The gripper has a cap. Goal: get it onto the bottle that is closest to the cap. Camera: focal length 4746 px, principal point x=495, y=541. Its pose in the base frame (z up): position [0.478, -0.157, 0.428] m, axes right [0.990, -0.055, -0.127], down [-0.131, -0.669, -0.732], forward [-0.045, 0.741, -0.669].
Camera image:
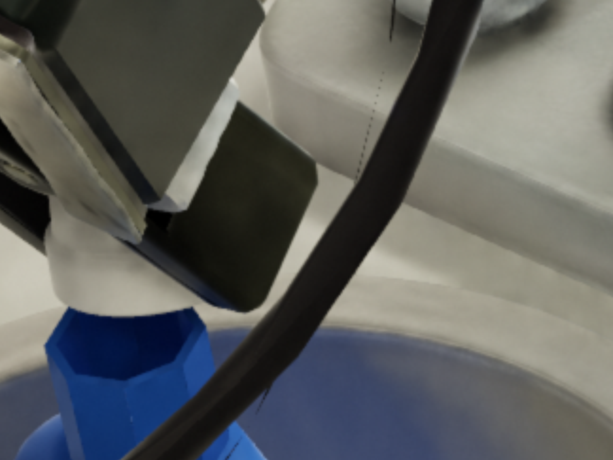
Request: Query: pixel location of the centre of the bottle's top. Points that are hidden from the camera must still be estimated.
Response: x=125, y=335

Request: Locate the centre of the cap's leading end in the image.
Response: x=154, y=275

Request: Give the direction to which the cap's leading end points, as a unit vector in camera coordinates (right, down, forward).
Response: [0.11, 0.89, 0.44]

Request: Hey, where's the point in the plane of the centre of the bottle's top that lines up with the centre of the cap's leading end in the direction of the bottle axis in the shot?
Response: x=159, y=299

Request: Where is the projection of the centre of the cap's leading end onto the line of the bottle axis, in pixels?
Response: x=119, y=311

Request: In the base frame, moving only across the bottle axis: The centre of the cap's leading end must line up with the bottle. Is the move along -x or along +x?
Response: -x

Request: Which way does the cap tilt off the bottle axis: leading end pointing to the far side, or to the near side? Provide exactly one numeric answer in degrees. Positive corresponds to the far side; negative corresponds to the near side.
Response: -15

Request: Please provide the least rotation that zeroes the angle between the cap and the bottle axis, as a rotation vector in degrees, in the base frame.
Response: [16, -1, 0]

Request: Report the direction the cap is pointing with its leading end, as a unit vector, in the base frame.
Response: [-0.03, -0.27, -0.96]

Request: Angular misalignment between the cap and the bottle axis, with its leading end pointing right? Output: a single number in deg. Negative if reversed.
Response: -4

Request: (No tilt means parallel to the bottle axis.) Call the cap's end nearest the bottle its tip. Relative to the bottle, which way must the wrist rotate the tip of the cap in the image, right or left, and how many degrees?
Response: Right, 4 degrees

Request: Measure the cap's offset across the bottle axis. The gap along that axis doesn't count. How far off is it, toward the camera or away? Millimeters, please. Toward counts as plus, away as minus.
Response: -5 mm

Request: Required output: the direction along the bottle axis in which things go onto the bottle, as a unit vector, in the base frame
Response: [0.00, 0.00, -1.00]
